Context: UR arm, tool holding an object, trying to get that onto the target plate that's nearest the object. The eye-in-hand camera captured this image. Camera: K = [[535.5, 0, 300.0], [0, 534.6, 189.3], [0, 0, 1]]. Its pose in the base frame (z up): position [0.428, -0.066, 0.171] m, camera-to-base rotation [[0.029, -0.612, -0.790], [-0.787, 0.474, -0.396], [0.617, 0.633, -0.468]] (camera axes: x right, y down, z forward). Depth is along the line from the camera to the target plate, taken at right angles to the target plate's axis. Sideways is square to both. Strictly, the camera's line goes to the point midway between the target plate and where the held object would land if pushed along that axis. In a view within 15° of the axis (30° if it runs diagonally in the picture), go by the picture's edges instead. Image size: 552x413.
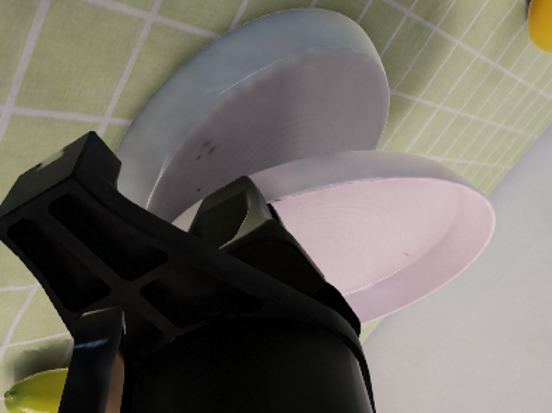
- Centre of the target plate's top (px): (280,183)
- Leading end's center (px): (310,245)
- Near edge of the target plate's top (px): (215,109)
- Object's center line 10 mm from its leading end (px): (314,262)
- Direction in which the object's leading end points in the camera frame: [-0.24, -0.82, 0.52]
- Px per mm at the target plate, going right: 1.8
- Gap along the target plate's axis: 36.4 mm
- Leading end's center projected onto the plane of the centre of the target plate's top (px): (269,202)
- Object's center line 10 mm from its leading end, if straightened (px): (321,258)
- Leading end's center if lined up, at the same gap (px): (322,227)

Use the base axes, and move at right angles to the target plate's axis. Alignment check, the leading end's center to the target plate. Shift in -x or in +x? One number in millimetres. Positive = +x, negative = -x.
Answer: 11.1

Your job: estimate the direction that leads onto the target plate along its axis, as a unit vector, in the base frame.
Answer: [0.00, 0.00, -1.00]

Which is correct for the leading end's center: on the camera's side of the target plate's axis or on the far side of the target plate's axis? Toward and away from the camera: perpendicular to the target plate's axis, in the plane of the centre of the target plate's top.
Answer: Far side

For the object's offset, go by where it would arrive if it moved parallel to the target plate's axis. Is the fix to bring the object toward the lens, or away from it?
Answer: Toward the lens, 7.1 mm.

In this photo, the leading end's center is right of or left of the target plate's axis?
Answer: Left

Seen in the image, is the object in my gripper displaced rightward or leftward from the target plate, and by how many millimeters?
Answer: Leftward, 11.4 mm

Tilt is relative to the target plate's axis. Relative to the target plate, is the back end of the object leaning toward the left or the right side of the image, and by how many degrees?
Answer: Toward the left side, 24 degrees

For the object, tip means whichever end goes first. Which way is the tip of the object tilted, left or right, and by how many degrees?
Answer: Right, 24 degrees
